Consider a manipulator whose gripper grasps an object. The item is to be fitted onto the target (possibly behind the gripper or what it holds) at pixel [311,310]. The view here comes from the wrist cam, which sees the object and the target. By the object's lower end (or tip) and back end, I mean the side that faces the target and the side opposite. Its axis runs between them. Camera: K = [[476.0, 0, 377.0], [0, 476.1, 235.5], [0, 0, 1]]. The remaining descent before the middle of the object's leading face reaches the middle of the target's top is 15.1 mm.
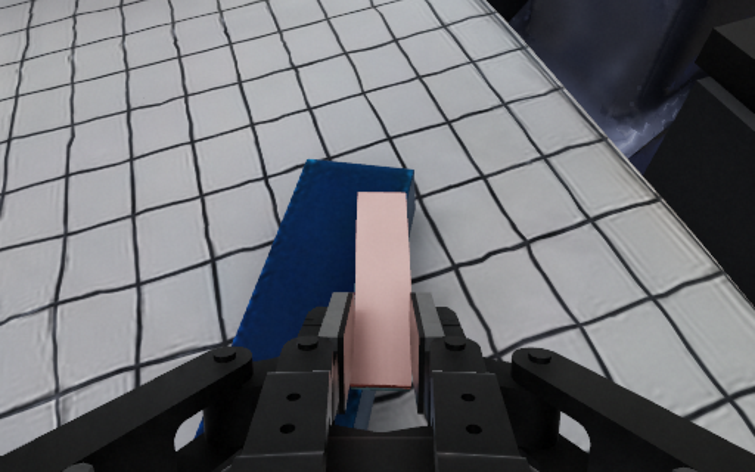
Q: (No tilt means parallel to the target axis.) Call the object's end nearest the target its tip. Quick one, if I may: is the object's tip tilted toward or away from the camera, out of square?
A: Away
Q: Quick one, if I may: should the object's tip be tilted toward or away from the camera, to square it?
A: Toward
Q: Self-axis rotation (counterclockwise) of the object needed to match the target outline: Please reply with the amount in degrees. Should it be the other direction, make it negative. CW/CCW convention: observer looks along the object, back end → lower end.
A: -11.4
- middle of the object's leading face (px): (381, 285)
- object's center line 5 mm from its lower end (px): (381, 280)
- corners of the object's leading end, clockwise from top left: (358, 198), (407, 198), (410, 391), (351, 390)
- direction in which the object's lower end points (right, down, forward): [0.02, 0.45, 0.89]
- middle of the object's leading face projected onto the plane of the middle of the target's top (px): (384, 304)
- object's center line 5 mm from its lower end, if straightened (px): (380, 278)
